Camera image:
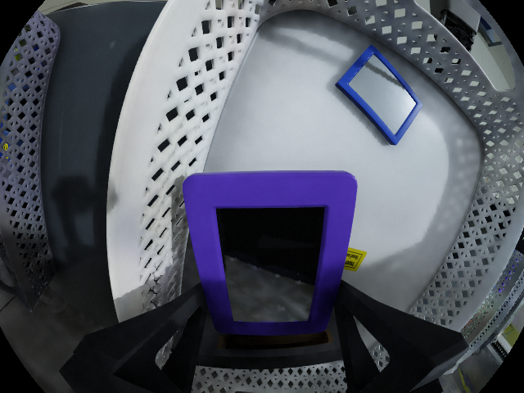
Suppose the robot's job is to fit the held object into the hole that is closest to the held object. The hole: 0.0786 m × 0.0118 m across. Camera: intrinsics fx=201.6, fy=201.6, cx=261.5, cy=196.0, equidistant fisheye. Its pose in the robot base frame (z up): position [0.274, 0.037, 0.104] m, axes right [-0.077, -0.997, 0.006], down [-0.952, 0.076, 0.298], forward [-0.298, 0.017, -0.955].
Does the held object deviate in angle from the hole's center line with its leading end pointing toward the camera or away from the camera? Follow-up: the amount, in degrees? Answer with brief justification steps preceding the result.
If it were straight, the held object would be seen about 34° from end-on
It's seen about 33° from end-on
Its tail end leans 34 - 33 = 1° toward the camera, so its leading end points away from the camera
So: away, 1°
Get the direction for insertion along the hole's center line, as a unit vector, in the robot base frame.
[-1.00, 0.03, 0.00]
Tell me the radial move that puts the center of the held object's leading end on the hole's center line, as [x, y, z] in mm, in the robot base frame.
[-0.1, -3.2, -1.6]
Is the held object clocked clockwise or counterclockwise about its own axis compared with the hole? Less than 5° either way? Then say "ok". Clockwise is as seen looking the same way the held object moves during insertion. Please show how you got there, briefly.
Across its leading end, its midline runs from [219, 329] to [322, 329]
Matched to the hole, that would run from [218, 331] to [321, 327]
So it's rolled about 2° clockwise
So: ok
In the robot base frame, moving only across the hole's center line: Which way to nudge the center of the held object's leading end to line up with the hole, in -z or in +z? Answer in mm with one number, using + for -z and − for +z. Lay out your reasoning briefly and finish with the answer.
Move right ≈ 3.2 mm, along [-0.03, -1.00, 0.03]
Move away from the camera ≈ 1.7 mm, along [0.00, -0.03, -1.00]
z: 3.2 × 0.03 + 1.7 × -1.0 = -1.6 mm
So: 1.6
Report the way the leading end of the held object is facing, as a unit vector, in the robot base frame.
[-1.00, 0.05, -0.02]
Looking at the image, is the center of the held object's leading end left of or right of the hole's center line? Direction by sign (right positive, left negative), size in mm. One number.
-3.2
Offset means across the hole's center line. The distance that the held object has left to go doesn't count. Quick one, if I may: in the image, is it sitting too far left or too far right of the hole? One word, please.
left
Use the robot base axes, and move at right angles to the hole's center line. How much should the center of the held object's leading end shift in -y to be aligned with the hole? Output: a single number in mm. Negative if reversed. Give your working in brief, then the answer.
Move right ≈ 3.2 mm, along [-0.03, -1.00, 0.03]
Move away from the camera ≈ 1.7 mm, along [0.00, -0.03, -1.00]
y: 3.2 × -1.0 + 1.7 × -0.03 = -3.3 mm
So: 3.3
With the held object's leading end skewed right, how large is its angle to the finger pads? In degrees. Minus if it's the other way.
1
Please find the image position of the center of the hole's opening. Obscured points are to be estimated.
[275, 342]
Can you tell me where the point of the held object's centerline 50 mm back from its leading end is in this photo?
[270, 280]
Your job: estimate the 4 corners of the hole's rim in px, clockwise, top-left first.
[223, 336], [325, 330], [329, 342], [221, 348]
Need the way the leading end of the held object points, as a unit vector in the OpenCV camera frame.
[0.03, 0.95, 0.32]
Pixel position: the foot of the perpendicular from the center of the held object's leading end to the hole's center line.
[275, 329]
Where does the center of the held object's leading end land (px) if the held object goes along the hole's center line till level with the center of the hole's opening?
[271, 344]
